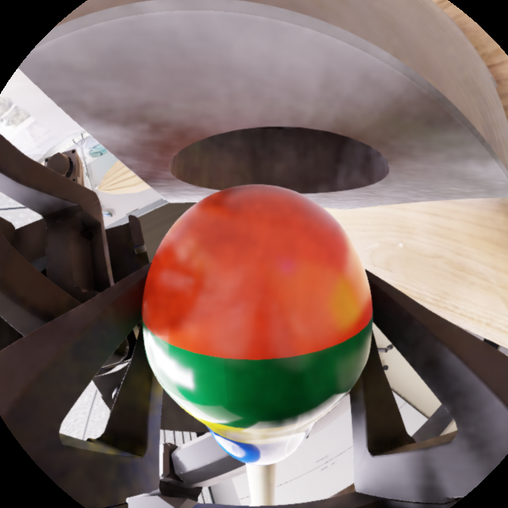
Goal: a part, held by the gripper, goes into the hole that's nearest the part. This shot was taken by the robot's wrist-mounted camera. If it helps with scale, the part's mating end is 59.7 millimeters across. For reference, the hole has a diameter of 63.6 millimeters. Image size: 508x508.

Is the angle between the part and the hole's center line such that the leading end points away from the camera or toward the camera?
away
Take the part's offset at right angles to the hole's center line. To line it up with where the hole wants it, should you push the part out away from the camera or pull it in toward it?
Push out
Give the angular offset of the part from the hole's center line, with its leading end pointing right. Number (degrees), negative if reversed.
-1
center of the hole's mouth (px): (279, 175)
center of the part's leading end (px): (256, 188)
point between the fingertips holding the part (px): (259, 275)
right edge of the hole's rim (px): (376, 183)
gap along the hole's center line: 6 mm
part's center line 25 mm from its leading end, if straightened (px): (256, 283)
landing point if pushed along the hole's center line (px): (257, 167)
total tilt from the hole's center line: 2°
